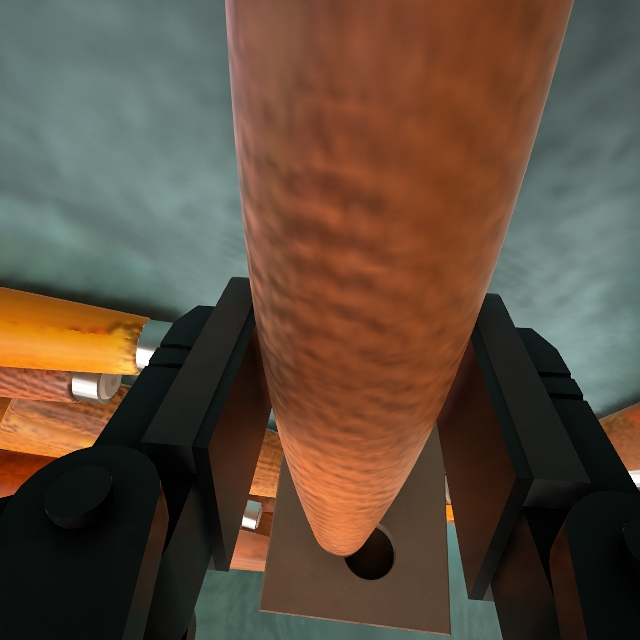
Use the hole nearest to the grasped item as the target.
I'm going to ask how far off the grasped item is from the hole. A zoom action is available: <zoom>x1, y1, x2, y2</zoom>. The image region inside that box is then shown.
<zoom>230, 440, 420, 630</zoom>
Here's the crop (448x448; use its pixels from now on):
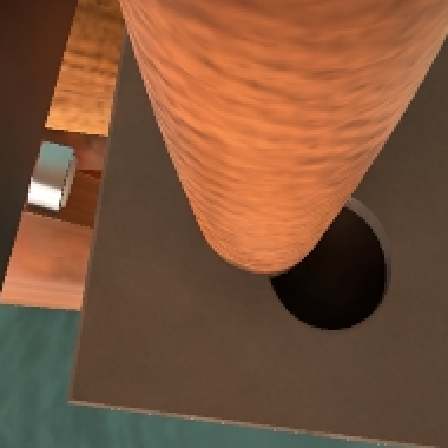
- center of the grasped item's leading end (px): x=259, y=218
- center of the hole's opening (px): x=328, y=258
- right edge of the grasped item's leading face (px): x=314, y=218
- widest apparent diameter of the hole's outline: 140 px
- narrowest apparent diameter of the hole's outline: 124 px
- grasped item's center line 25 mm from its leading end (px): x=264, y=176
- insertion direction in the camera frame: [0.05, 0.55, 0.84]
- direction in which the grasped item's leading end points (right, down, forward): [0.01, 0.60, 0.80]
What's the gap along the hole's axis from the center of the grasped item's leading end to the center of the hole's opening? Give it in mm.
Hard to tell when looking along the axis: about 0 to 8 mm. A look from the side would help.
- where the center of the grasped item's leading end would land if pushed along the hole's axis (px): x=260, y=221
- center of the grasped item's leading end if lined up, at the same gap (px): x=329, y=255
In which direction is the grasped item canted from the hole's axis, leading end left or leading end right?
left
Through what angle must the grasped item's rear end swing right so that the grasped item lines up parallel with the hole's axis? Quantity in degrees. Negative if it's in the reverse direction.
-2
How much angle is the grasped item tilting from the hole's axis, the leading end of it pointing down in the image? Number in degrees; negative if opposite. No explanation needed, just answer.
+4
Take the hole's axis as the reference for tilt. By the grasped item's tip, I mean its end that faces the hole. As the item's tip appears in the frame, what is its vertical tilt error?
Tip tilted down
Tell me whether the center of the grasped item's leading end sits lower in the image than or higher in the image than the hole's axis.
higher
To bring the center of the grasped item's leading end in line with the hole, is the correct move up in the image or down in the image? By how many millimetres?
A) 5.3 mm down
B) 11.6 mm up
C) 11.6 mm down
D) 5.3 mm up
A
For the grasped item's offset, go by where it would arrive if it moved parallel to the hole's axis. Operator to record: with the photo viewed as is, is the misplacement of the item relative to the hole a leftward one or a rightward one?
Leftward
